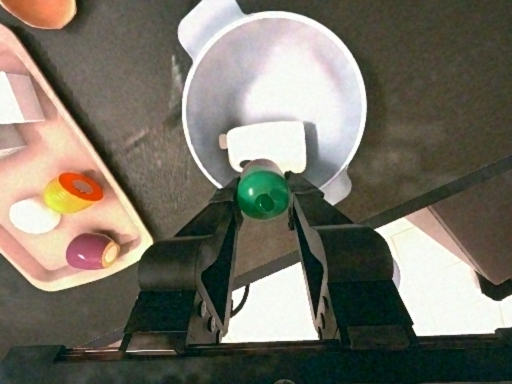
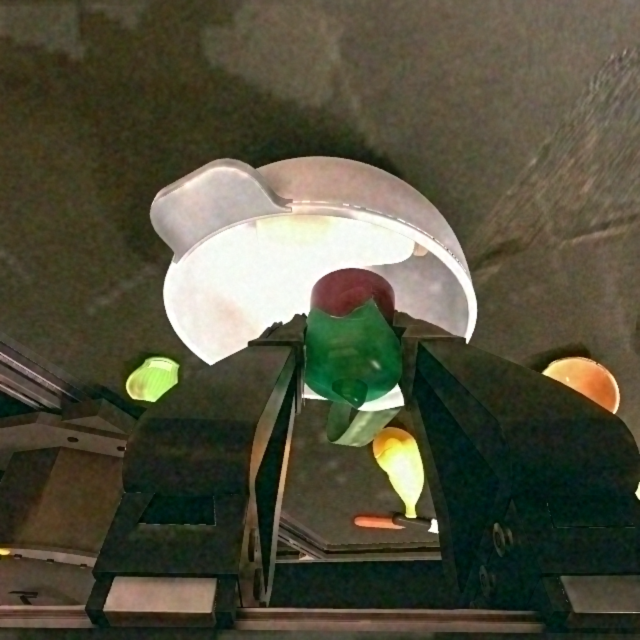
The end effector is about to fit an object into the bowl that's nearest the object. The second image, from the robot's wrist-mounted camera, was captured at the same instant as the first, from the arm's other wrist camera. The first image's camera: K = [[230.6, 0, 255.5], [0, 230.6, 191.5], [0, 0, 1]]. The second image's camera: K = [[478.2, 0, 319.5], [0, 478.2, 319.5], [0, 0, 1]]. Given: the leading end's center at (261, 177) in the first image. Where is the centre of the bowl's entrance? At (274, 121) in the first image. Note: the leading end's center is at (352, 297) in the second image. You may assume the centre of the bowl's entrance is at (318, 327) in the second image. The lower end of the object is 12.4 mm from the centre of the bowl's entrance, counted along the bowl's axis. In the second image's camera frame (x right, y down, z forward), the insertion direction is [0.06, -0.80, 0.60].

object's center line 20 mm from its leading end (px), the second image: (351, 345)
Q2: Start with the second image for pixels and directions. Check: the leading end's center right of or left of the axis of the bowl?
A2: right
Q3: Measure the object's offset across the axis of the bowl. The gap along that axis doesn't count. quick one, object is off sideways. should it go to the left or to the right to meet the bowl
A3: to the left
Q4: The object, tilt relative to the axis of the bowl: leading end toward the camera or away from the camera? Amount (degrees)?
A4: away, 5°
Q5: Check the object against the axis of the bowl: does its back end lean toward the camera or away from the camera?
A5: toward
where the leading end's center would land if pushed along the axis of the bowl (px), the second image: (352, 269)
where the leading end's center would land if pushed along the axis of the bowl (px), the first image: (261, 172)
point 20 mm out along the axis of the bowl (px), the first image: (277, 123)
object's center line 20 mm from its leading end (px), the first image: (262, 190)
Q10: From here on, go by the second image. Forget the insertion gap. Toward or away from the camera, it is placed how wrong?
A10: Too much toward the camera
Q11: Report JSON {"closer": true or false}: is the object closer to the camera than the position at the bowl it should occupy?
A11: {"closer": true}
